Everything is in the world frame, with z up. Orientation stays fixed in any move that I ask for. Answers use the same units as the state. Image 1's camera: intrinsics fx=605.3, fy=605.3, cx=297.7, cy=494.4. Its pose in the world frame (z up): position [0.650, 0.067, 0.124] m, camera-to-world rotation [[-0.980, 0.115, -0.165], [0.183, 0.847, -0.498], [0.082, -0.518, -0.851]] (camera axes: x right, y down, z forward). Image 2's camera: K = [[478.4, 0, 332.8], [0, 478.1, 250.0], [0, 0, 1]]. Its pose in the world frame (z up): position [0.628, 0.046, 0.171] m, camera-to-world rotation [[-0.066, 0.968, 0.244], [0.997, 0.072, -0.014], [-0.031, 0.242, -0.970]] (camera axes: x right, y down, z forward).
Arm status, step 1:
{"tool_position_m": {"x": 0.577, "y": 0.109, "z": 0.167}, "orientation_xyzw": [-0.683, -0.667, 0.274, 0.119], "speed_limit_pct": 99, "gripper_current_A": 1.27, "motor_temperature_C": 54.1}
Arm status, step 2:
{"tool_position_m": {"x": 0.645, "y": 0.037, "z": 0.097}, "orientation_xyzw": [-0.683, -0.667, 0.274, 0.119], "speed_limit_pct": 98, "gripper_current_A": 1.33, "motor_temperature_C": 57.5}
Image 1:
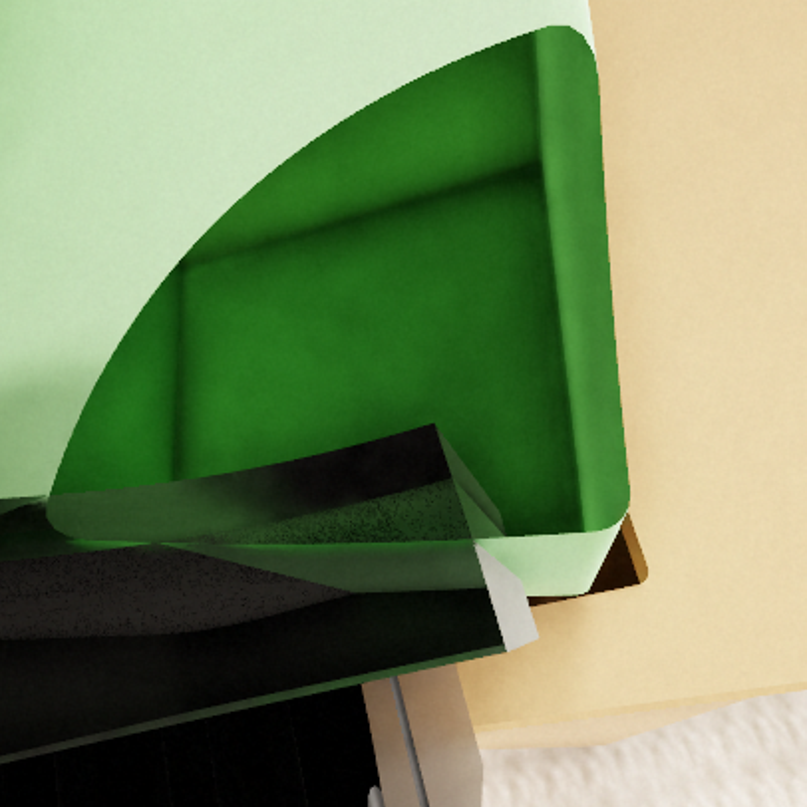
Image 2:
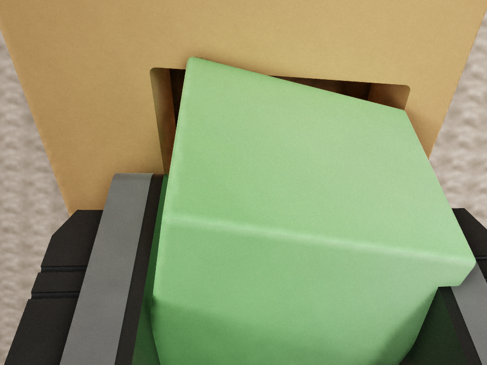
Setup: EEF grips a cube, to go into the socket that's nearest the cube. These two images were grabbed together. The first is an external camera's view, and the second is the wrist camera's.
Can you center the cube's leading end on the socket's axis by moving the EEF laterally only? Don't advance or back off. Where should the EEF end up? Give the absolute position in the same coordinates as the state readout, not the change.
{"x": 0.647, "y": 0.037, "z": 0.096}
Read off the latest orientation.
[-0.683, -0.667, 0.274, 0.119]
